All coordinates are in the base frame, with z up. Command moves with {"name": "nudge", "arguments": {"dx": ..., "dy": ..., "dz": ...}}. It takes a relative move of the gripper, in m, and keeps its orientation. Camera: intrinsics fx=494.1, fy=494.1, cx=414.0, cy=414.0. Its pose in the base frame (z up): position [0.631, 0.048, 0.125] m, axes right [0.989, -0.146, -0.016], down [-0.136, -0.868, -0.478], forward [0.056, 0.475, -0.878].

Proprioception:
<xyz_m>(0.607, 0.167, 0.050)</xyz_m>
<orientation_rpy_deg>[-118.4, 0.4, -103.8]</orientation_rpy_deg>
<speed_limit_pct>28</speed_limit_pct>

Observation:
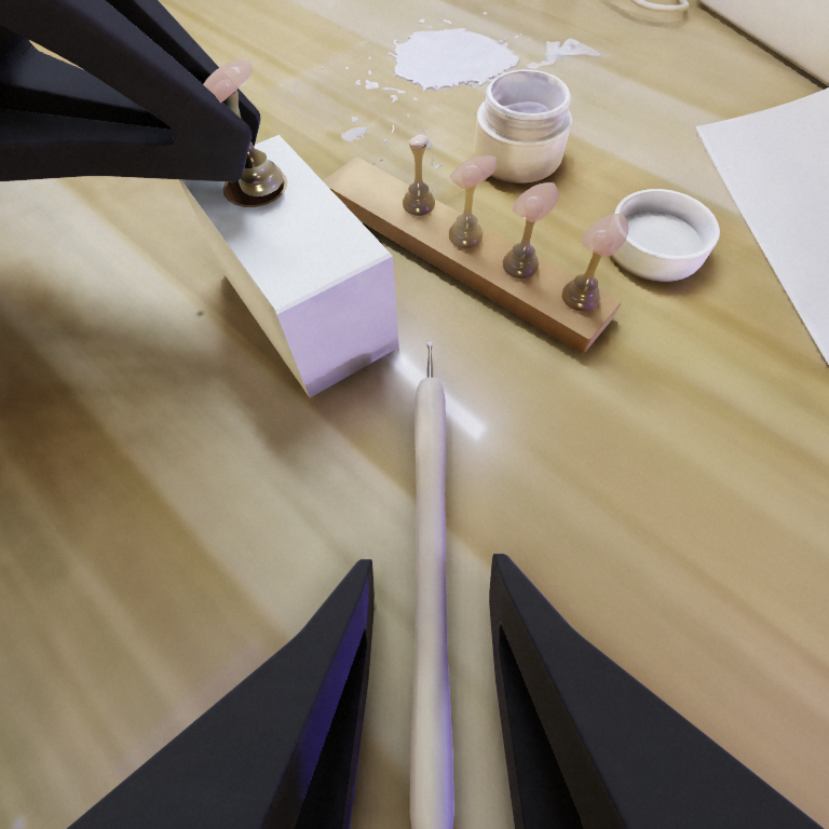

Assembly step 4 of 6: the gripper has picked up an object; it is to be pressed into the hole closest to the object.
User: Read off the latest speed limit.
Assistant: 28%
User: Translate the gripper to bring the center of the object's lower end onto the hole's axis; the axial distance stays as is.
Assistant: {"name": "nudge", "arguments": {"dx": -0.003, "dy": 0.004, "dz": 0.000}}
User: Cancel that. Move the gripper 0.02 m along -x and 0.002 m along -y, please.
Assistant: {"name": "nudge", "arguments": {"dx": -0.020, "dy": -0.002, "dz": 0.000}}
